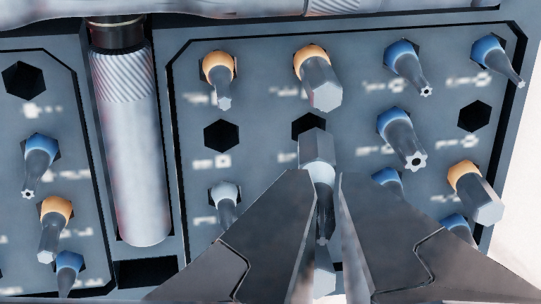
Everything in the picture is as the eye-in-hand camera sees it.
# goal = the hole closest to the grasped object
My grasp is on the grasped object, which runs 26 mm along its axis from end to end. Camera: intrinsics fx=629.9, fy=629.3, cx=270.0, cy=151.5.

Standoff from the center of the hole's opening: 11.4 mm
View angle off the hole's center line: 33°
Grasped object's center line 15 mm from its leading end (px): [319, 195]
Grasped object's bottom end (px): [314, 140]
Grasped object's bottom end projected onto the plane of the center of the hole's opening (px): [303, 110]
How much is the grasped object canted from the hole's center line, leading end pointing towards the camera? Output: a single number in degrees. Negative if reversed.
2
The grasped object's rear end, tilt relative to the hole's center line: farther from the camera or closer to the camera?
Farther
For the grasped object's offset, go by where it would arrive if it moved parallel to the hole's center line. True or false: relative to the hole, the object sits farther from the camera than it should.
False
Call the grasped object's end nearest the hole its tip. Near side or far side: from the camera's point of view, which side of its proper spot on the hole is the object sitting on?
Near side
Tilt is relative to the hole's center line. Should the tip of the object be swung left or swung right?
It should be swung left.
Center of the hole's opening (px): [308, 129]
